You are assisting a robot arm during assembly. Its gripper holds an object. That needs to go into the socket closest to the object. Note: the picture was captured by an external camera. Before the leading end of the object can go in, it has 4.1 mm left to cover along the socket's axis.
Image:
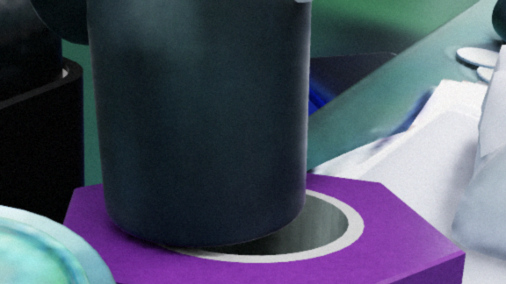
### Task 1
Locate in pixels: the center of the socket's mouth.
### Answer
(247, 215)
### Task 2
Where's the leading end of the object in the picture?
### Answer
(206, 202)
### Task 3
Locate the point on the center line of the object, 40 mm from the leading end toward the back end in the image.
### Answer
(200, 35)
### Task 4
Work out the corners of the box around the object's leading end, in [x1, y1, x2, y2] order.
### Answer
[107, 164, 304, 251]
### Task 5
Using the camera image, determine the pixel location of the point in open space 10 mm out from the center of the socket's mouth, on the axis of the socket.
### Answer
(249, 176)
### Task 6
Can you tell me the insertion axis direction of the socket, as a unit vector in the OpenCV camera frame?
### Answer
[-0.03, 0.97, 0.26]
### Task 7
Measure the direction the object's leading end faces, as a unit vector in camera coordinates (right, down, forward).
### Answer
[0.01, 0.93, 0.38]
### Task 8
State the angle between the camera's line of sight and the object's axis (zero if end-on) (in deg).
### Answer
64.1°
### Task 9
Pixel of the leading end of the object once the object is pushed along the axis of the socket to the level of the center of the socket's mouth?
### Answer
(205, 218)
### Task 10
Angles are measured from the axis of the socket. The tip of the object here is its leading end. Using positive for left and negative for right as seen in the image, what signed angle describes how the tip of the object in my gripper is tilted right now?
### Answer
-2.3°
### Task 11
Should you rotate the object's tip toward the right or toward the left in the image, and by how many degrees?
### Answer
Toward the left, 2.3°
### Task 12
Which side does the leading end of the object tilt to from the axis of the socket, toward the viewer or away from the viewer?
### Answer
Away
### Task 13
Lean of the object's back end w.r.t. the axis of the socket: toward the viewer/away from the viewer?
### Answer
Toward
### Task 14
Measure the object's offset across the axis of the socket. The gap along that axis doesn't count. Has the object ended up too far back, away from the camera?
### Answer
No
